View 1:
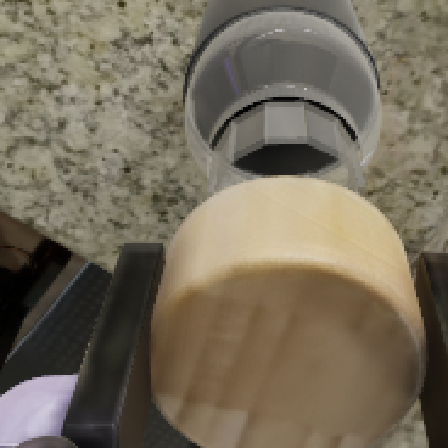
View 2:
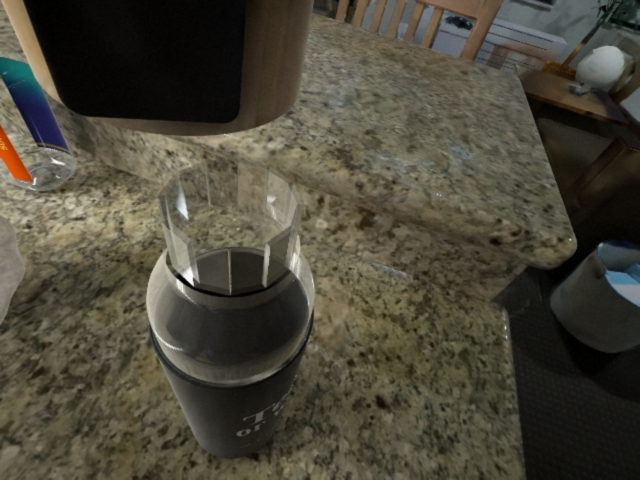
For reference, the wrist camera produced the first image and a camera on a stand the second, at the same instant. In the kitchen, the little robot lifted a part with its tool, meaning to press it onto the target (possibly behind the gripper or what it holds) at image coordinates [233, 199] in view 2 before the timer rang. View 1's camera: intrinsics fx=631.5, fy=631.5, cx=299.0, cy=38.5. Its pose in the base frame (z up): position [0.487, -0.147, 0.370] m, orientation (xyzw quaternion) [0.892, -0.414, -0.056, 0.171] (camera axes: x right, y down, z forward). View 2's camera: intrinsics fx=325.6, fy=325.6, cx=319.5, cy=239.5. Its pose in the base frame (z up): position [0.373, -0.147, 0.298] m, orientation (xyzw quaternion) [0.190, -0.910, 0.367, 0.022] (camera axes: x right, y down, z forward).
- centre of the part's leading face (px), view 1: (286, 276)
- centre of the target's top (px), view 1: (287, 206)
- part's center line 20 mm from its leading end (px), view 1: (286, 358)
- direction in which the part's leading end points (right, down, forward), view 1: [-0.02, -0.37, 0.93]
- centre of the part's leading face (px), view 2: (182, 70)
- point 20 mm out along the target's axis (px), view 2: (232, 142)
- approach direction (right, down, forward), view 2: [-0.18, 0.66, 0.73]
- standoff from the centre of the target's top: 38.5 mm
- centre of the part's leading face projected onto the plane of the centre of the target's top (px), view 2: (199, 205)
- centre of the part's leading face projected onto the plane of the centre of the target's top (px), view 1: (282, 173)
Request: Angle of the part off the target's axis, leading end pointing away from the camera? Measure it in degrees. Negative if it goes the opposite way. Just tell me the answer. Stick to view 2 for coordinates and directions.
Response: 1
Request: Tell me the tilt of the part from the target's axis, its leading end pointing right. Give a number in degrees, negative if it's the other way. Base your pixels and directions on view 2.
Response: -1
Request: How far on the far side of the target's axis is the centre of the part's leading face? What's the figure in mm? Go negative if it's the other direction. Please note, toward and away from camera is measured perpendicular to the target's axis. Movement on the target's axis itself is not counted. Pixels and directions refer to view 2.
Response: -2.3
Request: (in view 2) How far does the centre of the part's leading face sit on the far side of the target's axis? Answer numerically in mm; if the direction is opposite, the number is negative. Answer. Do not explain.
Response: -2.3
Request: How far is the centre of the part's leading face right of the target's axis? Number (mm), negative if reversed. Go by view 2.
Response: -10.2
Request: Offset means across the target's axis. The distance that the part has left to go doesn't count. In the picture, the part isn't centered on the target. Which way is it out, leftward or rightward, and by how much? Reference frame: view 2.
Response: Leftward, 10.2 mm
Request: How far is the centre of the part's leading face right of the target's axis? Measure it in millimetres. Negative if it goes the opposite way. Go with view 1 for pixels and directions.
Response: -0.8
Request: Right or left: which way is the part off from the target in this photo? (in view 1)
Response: It's off to the left.
